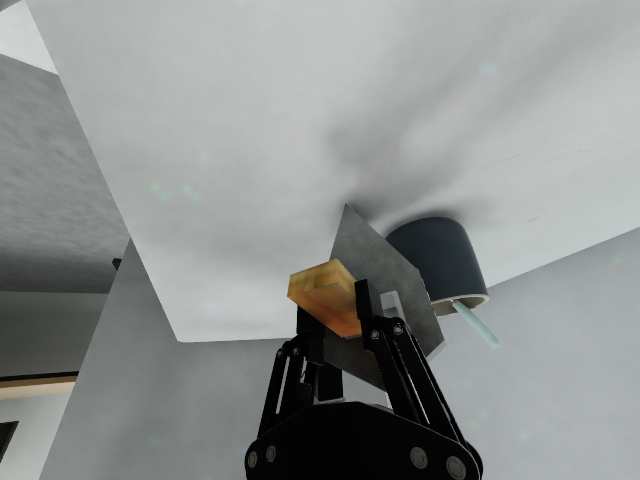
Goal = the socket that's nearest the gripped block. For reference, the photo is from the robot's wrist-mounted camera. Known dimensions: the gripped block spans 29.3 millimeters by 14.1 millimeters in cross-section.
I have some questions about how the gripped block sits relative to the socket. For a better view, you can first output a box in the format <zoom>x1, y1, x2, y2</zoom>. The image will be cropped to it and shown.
<zoom>290, 250, 450, 410</zoom>
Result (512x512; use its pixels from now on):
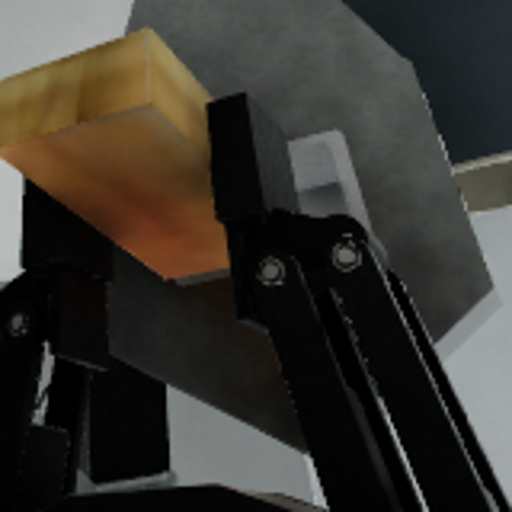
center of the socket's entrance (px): (258, 208)
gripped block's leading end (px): (228, 234)
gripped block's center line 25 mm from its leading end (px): (170, 181)
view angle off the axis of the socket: 18.7 degrees
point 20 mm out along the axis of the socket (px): (226, 189)
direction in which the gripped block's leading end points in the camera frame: [0.53, 0.60, 0.61]
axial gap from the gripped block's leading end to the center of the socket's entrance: 3.4 mm
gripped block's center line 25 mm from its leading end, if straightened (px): (182, 213)
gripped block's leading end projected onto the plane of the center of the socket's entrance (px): (233, 236)
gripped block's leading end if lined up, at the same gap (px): (253, 205)
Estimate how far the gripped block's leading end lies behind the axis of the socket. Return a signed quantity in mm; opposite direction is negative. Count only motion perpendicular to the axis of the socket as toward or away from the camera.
2.2
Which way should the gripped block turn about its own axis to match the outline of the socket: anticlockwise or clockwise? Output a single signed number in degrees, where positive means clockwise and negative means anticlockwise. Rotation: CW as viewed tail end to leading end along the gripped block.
-1.8
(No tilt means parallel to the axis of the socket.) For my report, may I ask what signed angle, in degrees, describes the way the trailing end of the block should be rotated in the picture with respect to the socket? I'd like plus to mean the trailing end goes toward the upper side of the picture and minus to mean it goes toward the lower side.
-8.8°
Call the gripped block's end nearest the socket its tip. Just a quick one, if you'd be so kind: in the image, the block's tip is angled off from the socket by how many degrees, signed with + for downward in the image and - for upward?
+8.8°
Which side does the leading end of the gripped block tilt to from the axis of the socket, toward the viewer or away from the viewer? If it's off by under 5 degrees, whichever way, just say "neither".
toward
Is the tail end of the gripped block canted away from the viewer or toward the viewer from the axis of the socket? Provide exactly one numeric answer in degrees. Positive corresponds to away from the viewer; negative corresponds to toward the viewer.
11.6
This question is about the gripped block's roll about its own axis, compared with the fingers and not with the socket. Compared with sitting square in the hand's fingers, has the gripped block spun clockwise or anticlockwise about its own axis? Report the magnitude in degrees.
0.3 degrees clockwise
